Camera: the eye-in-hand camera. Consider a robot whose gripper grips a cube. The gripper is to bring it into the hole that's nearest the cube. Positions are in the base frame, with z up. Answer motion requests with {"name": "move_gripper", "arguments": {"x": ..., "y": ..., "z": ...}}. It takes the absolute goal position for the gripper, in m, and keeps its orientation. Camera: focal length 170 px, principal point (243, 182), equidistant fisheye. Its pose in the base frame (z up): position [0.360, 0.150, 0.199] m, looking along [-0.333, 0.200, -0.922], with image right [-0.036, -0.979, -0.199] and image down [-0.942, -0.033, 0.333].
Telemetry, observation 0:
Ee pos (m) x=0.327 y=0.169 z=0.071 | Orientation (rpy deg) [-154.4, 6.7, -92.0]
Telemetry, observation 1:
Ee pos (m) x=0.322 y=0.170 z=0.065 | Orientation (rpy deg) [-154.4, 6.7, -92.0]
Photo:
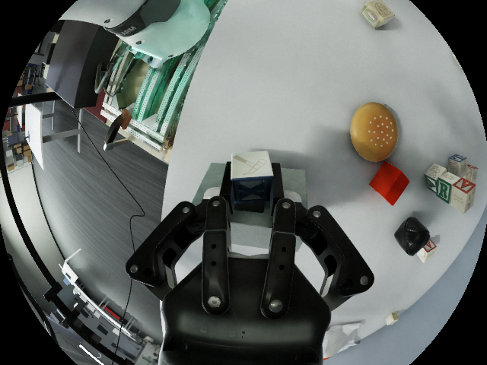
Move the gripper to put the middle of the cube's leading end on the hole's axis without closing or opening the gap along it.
{"name": "move_gripper", "arguments": {"x": 0.320, "y": 0.173, "z": 0.070}}

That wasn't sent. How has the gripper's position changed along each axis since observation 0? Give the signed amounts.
x=-0.005 y=0.001 z=-0.006

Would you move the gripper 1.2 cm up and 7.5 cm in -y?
{"name": "move_gripper", "arguments": {"x": 0.322, "y": 0.095, "z": 0.077}}
